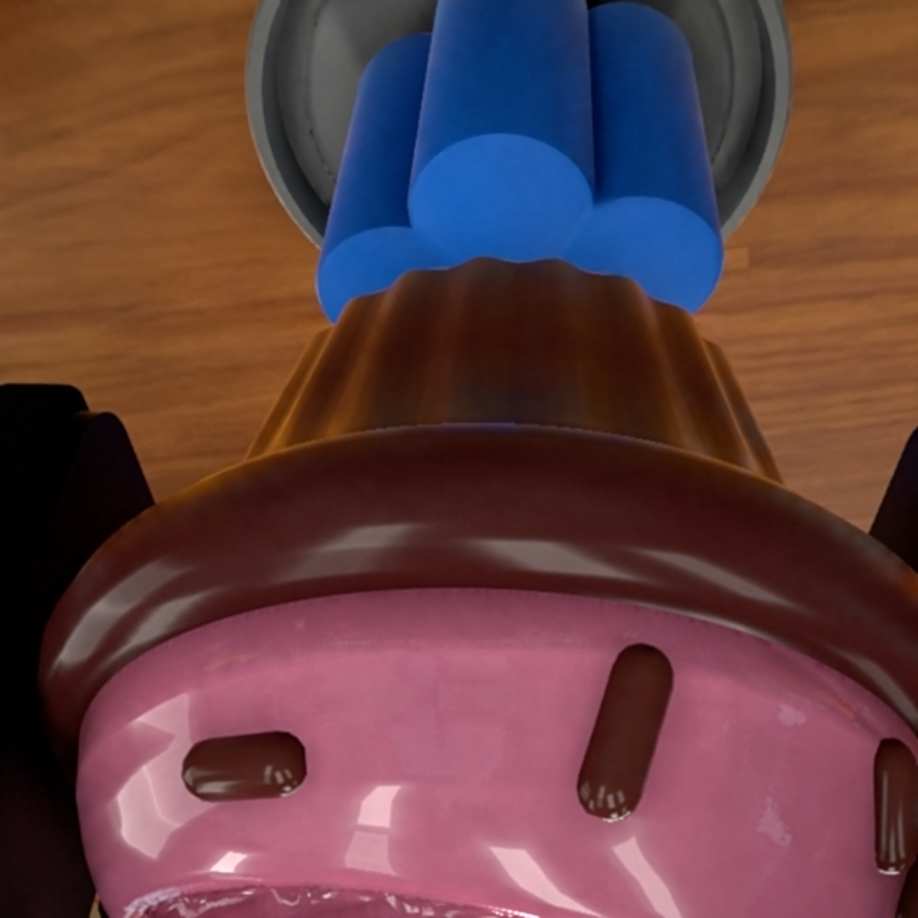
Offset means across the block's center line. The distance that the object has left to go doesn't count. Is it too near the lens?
Yes
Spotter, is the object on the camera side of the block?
Yes
